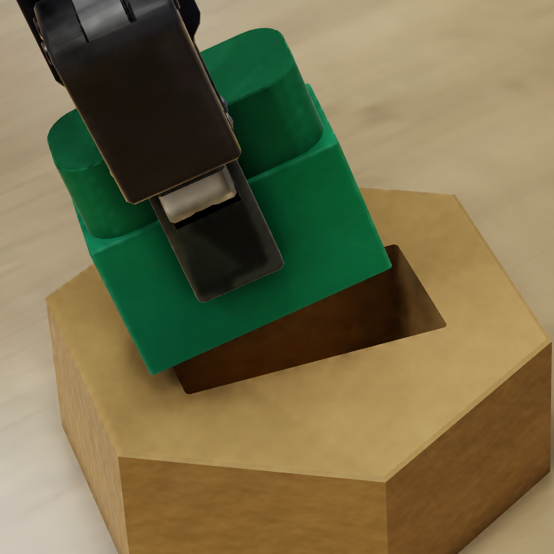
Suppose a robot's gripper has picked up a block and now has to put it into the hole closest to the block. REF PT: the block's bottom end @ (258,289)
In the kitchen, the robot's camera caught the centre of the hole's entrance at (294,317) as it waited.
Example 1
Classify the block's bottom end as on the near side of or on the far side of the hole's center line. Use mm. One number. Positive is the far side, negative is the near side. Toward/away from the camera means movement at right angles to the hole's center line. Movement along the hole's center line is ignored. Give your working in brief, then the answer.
Leading end at (258,289), hole at (294,317)
Gap along the axis ≈ 13.5 mm
Pushed straight in, it lands at (261,332)
Its miss has a component of 12.8 px to the near side
Scale that way ≈ 2.62 px/mm
Offset = 12.8 / 2.62 = 4.9 mm
Answer: -4.9
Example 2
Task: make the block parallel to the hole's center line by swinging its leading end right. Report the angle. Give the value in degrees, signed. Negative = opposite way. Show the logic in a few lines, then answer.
Leading end at (258,289)
10 mm back along its center line: (243,257)
If it were straight, that would be at (255,256)
The difference has a component of 12.7 px left
At about 4.19 px/mm, that's 12.7 / 4.19 = 3.0 mm
Its back end leans asin(3.0 / 10) = 17° that way, so its leading end points right
Answer: -17
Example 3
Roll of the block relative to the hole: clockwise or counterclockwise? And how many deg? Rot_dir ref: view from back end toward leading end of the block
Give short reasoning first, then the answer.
Across its leading end, its midline runs from (139,342) to (377,235)
Matched to the hole, that would run from (141,348) to (373,229)
So it's rolled about 5° clockwise
Answer: clockwise, 5 degrees
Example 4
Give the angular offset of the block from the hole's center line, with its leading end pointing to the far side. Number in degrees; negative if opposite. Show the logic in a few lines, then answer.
Leading end at (258,289)
10 mm back along its center line: (243,257)
If it were straight, that would be at (255,256)
The difference has a component of 1.7 px to the far side
At about 2.61 px/mm, that's 1.7 / 2.61 = 0.7 mm
Its back end leans asin(0.7 / 10) = 4° that way, so its leading end points to the near side
Answer: -4
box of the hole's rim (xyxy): [143, 243, 448, 395]
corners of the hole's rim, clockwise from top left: (143,308), (396,243), (448,326), (186,395)
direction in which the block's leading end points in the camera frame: [0.36, 0.75, 0.56]
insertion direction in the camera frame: [0.06, 0.77, 0.64]
